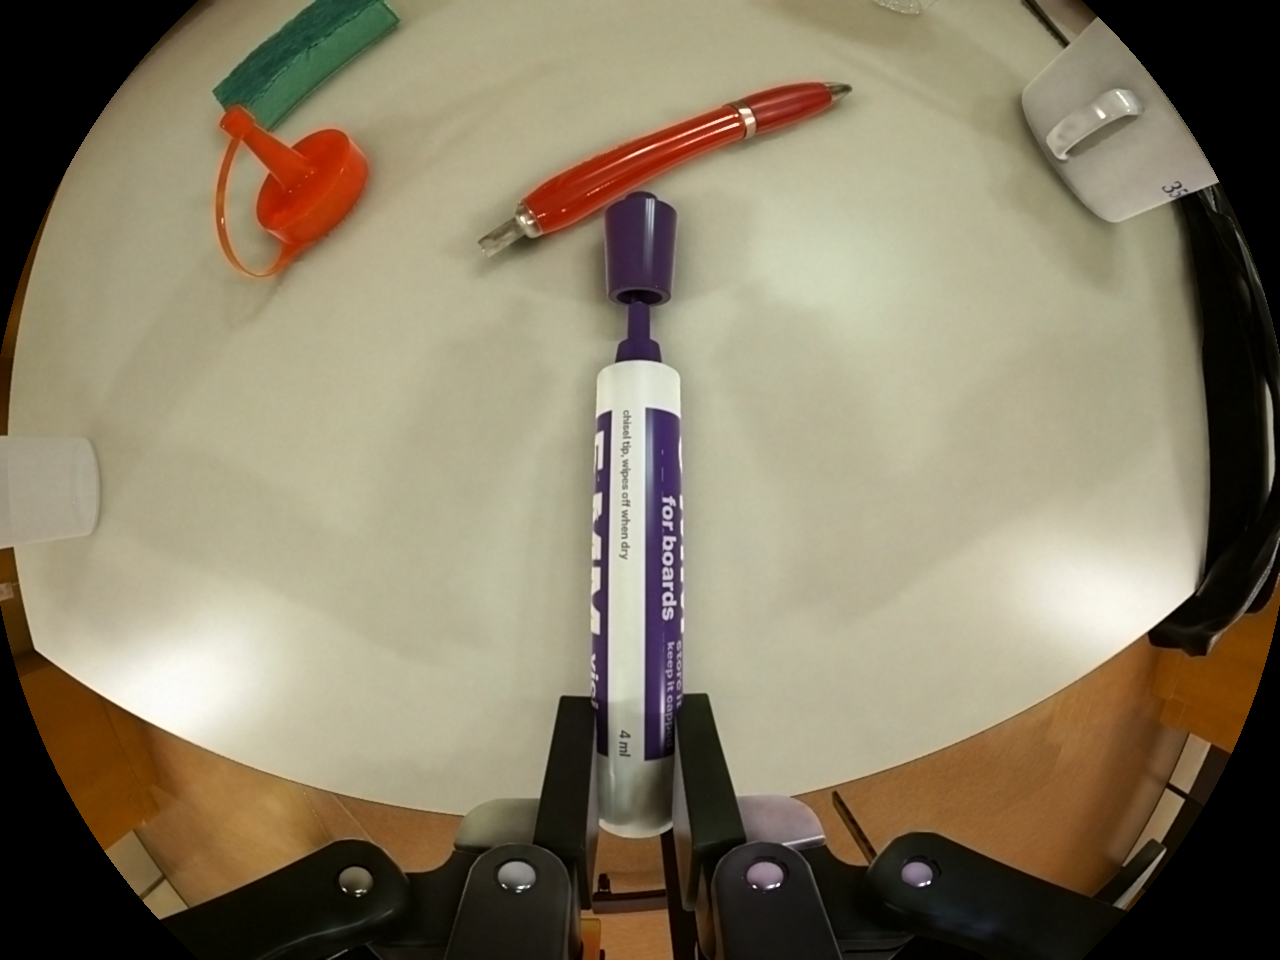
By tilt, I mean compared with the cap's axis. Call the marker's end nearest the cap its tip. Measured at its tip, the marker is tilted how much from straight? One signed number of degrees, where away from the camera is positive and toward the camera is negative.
+14°
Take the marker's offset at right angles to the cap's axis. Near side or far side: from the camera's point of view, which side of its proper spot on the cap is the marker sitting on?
Near side
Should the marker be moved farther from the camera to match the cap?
Yes
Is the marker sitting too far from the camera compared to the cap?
No
